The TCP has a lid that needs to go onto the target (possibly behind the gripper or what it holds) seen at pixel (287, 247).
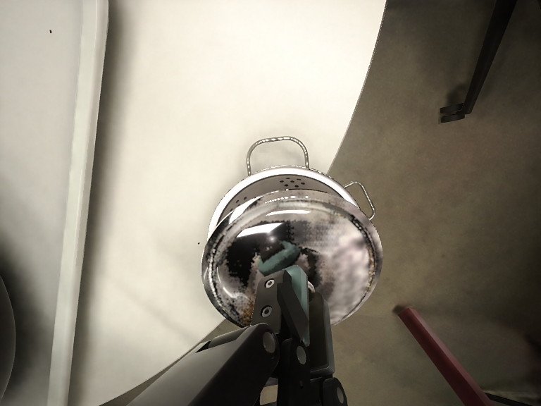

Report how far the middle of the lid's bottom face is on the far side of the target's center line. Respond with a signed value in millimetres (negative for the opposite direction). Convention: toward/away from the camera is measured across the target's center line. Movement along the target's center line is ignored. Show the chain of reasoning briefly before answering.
Leading end at [292, 271], target at [287, 247]
Gap along the axis ≈ 23.6 mm
Pushed straight on, it lands at [290, 254]
Its miss has a component of 7.0 px away from the camera
Scale that way ≈ 1.52 px/mm
Offset = 7.0 / 1.52 = 4.6 mm
So: 4.6
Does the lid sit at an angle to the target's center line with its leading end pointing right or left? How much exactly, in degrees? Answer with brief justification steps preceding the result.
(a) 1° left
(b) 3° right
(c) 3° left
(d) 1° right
Leading end at [292, 271]
10 mm back along its center line: [295, 284]
If it were straight, that would be at [293, 280]
The difference has a component of 1.2 px right
At about 1.98 px/mm, that's 1.2 / 1.98 = 0.6 mm
Its tail end leans asin(0.6 / 10) = 3° that way, so its leading end points left
So: c
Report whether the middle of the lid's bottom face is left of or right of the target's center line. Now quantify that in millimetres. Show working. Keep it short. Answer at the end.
Leading end at [292, 271], target at [287, 247]
Gap along the axis ≈ 23.6 mm
Pushed straight on, it lands at [290, 254]
Its miss has a component of 2.5 px right
Scale that way ≈ 1.61 px/mm
Offset = 2.5 / 1.61 = 1.6 mm
So: 1.6 mm right
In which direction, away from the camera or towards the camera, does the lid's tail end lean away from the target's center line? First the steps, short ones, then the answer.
If it were straight, the lid would be seen about 26° from end-on
It's seen about 40° from end-on
Its tail end leans 40 - 26 = 14° away from the camera, so its leading end points towards the camera
So: away
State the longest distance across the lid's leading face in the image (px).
182
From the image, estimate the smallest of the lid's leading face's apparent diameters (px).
145
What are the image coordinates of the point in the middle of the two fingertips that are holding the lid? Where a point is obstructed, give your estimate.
[296, 289]
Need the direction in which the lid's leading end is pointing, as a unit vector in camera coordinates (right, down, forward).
[-0.06, -0.42, 0.91]
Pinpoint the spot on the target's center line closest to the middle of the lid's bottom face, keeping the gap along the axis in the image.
[289, 264]
